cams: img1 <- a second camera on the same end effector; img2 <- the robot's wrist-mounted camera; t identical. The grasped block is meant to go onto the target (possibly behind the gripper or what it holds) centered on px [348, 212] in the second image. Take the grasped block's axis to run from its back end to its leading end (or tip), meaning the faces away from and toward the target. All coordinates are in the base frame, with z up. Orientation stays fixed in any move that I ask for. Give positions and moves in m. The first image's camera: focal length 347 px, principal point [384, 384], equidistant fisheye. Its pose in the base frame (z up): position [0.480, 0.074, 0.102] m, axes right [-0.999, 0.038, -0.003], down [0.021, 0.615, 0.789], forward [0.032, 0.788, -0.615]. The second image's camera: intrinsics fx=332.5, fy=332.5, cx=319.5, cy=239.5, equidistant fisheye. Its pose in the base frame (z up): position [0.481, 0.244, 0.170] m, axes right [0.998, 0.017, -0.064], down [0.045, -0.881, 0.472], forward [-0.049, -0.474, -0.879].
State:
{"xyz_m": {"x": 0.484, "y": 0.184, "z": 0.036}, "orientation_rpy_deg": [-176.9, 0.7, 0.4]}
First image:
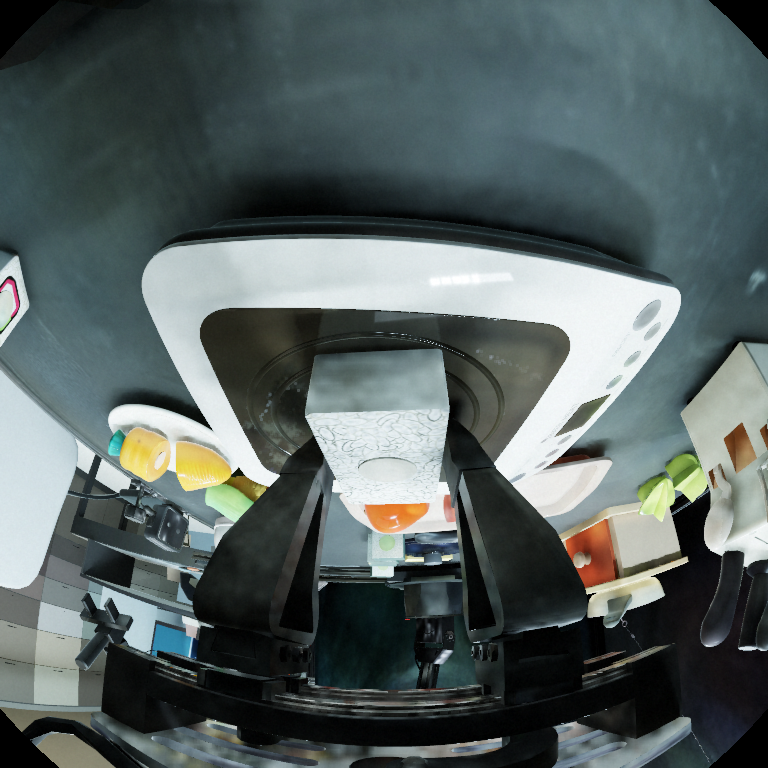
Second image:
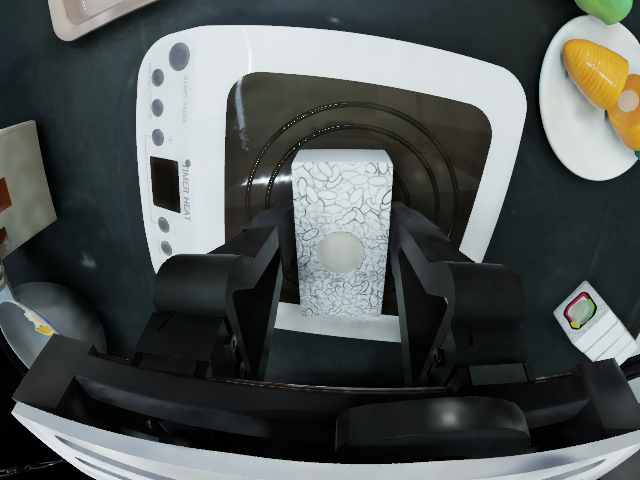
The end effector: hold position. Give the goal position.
{"x": 0.484, "y": 0.184, "z": 0.036}
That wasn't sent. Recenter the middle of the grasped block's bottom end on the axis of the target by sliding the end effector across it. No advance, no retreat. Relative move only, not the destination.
{"x": 0.003, "y": 0.007, "z": 0.000}
